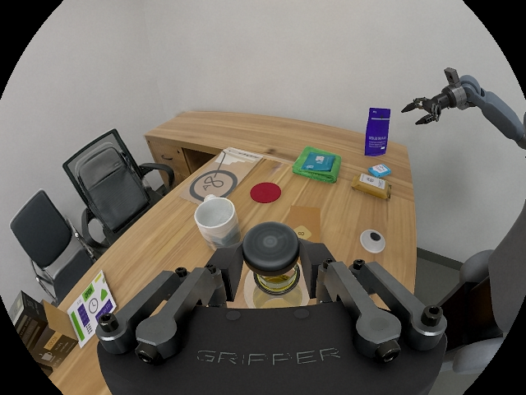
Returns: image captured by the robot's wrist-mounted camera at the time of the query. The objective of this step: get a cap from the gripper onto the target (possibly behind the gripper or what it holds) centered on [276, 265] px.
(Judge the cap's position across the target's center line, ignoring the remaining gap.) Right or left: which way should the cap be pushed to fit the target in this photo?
It should be pushed to the right.

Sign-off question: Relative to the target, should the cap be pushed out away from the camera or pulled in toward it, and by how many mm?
Out away from the camera, 2 mm

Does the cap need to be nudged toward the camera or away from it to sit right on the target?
Away from it

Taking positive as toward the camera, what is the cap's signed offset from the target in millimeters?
+2 mm
